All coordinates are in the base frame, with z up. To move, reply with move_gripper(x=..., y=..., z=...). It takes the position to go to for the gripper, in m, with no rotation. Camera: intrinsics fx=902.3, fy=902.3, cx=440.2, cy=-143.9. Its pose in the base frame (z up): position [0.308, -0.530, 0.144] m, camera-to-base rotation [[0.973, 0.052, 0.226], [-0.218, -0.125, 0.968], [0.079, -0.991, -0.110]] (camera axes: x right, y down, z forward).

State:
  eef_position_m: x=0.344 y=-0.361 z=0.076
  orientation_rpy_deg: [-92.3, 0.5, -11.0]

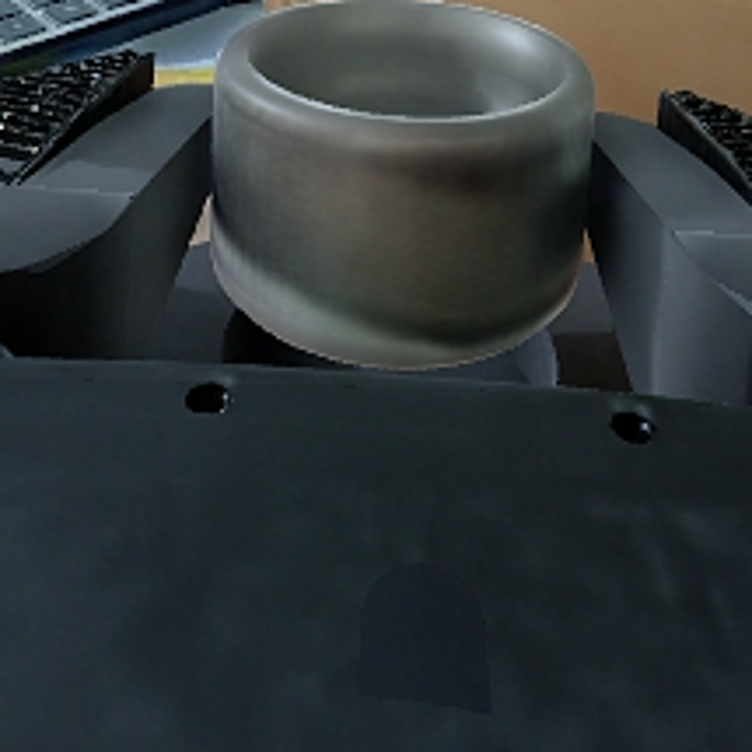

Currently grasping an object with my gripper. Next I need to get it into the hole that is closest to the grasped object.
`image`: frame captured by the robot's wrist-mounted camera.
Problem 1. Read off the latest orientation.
[-92.3, 0.5, -11.0]
